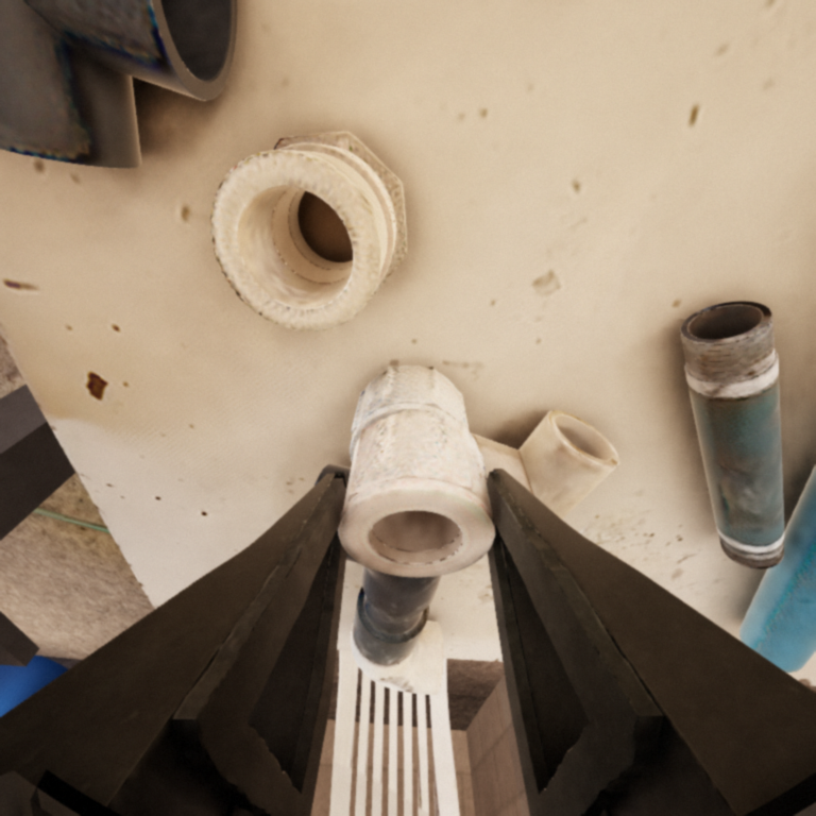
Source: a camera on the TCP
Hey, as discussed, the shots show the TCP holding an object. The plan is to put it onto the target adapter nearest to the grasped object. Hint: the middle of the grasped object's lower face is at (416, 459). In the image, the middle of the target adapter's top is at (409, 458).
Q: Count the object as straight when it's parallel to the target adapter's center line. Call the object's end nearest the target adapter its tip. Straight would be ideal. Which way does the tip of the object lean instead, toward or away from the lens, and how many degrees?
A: Toward the lens, 3°

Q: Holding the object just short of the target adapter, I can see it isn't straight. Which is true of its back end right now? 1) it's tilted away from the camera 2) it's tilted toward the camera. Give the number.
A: 1

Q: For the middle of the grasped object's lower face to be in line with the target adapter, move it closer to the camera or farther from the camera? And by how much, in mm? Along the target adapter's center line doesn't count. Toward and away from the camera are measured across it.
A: 2.3 mm farther

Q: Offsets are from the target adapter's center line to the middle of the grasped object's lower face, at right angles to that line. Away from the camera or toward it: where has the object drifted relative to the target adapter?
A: Toward it
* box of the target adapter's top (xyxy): [349, 409, 469, 499]
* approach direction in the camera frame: [0.02, -0.57, 0.82]
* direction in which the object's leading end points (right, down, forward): [0.02, -0.61, 0.79]
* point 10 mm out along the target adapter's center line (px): (408, 481)
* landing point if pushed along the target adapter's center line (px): (416, 452)
